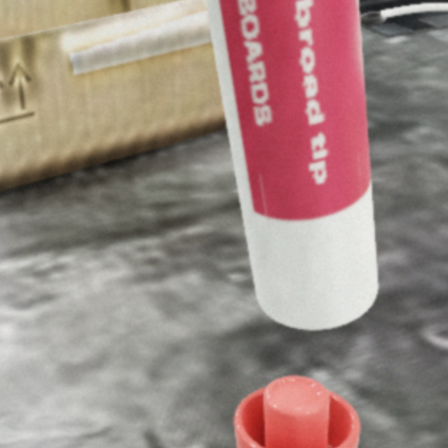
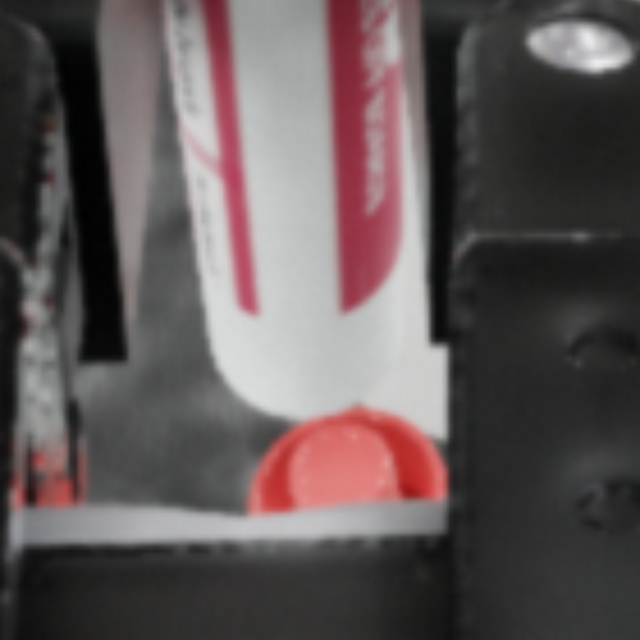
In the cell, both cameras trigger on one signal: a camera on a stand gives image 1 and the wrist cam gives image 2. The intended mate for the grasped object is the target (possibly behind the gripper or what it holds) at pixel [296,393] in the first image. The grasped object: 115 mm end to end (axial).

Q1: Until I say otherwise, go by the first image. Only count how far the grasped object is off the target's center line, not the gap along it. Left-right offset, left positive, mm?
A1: -3 mm

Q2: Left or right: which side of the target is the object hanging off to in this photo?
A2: right

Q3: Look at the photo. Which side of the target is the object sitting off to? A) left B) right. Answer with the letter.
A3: B

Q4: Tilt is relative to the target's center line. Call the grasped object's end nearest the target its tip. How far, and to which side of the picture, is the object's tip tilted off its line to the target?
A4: 6° to the right

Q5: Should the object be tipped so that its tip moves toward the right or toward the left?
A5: Its tip should move toward the left.

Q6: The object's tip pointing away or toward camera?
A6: away

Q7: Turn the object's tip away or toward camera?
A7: toward

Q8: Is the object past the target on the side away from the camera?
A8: Yes
